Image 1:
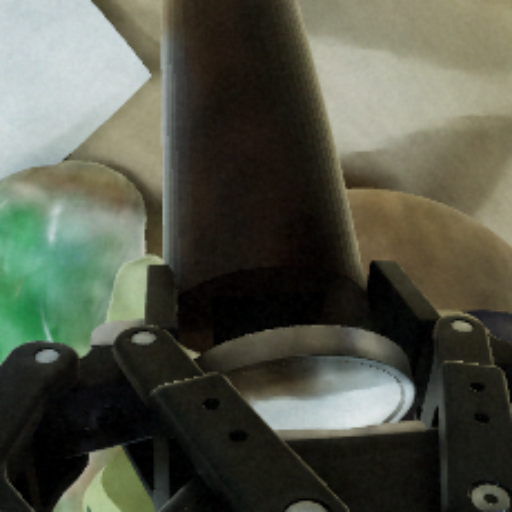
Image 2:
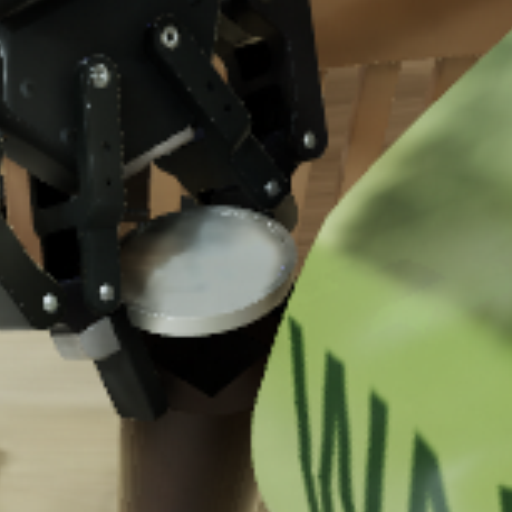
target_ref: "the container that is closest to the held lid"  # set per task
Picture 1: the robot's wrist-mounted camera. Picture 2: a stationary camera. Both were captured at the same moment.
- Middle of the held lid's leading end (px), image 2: [195, 277]
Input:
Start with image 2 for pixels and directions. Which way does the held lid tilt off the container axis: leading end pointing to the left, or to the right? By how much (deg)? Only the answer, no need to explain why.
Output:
Right, 5.5°
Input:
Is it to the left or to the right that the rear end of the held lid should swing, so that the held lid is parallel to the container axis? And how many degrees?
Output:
Right, 5.5°
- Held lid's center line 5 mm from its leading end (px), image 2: [195, 263]
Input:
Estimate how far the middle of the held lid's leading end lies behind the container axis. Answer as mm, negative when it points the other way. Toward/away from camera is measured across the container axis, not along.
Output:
8
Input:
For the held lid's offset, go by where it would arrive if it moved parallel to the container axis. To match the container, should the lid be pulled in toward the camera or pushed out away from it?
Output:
Pulled in
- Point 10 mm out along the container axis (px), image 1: [270, 355]
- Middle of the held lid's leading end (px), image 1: [291, 390]
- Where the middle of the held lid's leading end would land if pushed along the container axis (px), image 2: [189, 332]
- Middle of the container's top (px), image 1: [266, 320]
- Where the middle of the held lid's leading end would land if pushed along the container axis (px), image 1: [281, 302]
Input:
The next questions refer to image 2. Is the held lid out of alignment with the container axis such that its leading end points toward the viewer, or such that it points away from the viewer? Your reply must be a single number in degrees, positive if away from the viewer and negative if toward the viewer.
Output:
-4.0
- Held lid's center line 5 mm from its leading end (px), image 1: [293, 409]
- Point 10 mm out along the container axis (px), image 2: [209, 329]
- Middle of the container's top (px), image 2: [206, 351]
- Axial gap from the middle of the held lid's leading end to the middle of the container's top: 23 mm
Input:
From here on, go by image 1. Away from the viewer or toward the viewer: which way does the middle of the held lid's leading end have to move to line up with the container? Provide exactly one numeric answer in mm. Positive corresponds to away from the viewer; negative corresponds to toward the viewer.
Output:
9
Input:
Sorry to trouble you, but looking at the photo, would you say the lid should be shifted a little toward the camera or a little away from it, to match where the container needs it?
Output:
away
